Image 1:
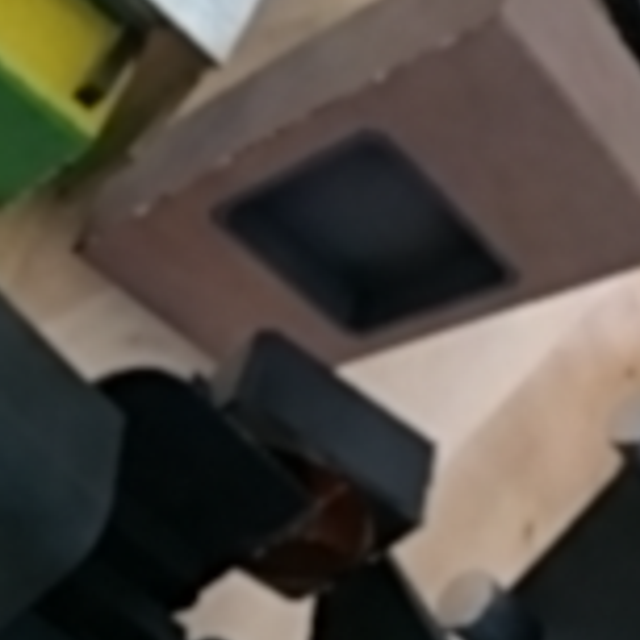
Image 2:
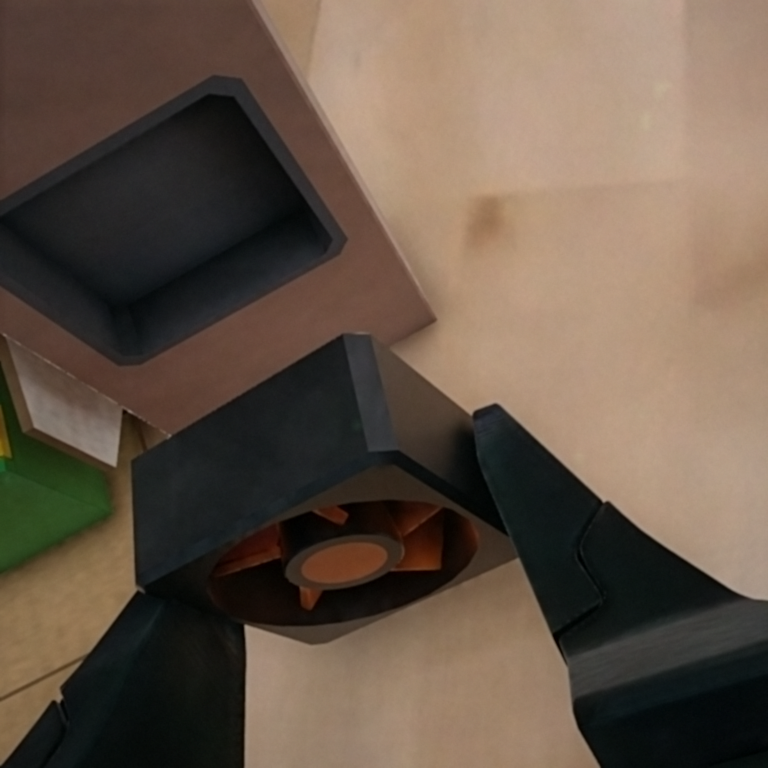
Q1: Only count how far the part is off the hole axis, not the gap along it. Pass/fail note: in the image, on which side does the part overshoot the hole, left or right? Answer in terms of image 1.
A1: Left
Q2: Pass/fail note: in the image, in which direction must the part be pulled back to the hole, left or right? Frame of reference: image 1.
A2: Right
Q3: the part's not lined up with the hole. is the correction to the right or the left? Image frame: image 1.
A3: to the right
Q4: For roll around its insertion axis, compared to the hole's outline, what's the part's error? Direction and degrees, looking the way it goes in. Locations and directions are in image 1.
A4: Counterclockwise 13°
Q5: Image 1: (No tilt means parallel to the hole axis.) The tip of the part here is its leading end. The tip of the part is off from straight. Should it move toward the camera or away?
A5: toward
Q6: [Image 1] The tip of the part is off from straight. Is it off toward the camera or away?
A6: away
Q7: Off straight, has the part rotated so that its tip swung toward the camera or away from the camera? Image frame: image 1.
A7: Away from the camera
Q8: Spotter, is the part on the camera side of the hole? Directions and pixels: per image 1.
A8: No
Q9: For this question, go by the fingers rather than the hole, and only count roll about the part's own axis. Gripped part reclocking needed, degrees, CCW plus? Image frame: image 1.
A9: -10°
